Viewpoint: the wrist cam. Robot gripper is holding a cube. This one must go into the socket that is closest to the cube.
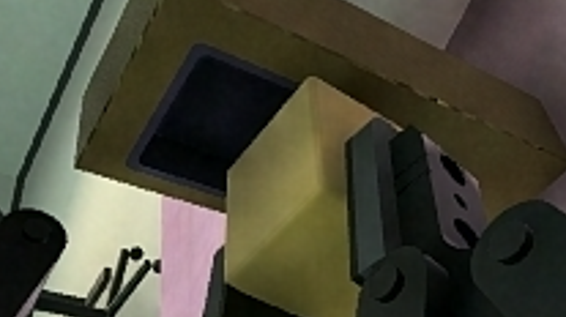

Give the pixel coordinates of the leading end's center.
(327, 157)

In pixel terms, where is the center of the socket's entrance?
(238, 137)

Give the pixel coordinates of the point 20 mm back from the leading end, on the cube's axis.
(333, 222)

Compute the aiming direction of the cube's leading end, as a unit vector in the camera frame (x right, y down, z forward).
[-0.05, -0.69, 0.72]

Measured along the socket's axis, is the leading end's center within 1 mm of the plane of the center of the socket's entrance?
no

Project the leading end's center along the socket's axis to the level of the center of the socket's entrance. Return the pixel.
(323, 138)

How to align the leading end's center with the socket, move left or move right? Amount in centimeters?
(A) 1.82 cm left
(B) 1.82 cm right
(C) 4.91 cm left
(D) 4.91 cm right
A

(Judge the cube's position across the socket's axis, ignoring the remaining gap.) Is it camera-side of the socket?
No.

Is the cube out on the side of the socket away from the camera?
Yes

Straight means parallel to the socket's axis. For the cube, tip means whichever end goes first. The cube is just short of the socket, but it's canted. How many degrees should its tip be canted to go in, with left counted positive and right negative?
+5°

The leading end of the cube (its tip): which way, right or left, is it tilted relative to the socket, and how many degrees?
Right, 5°

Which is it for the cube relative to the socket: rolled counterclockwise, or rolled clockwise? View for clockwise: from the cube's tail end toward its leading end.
clockwise

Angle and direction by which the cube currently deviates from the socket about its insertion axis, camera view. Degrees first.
4° clockwise

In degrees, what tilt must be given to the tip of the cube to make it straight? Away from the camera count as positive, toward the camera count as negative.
-4°

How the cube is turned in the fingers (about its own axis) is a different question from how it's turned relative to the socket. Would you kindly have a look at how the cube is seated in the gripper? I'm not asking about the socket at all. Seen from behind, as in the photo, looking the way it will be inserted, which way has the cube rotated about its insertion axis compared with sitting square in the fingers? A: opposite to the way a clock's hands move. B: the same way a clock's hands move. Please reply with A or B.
A
